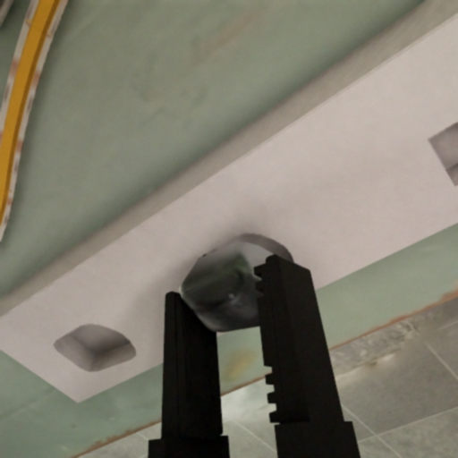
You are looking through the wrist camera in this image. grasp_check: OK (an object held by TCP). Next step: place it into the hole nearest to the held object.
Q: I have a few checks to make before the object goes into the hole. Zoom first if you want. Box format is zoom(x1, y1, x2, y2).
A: zoom(140, 170, 340, 370)
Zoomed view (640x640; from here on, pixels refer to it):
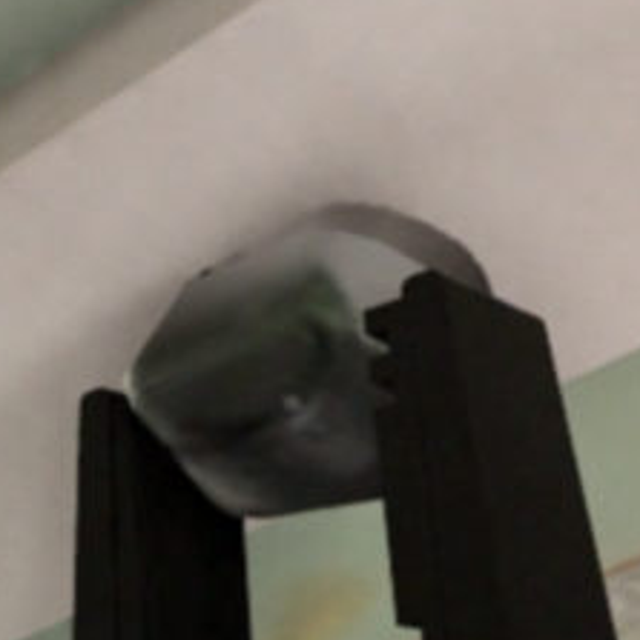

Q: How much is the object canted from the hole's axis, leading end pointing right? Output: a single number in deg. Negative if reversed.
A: 13

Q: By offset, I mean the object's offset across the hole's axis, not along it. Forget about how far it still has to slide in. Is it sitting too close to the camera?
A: Yes

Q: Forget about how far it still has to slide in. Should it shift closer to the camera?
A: No

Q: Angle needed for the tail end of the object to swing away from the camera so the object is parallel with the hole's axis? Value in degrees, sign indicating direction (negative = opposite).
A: 0
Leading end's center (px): (339, 327)
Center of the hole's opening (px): (341, 312)
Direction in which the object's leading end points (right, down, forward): [0.31, -0.54, 0.78]
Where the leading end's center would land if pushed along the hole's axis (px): (343, 283)
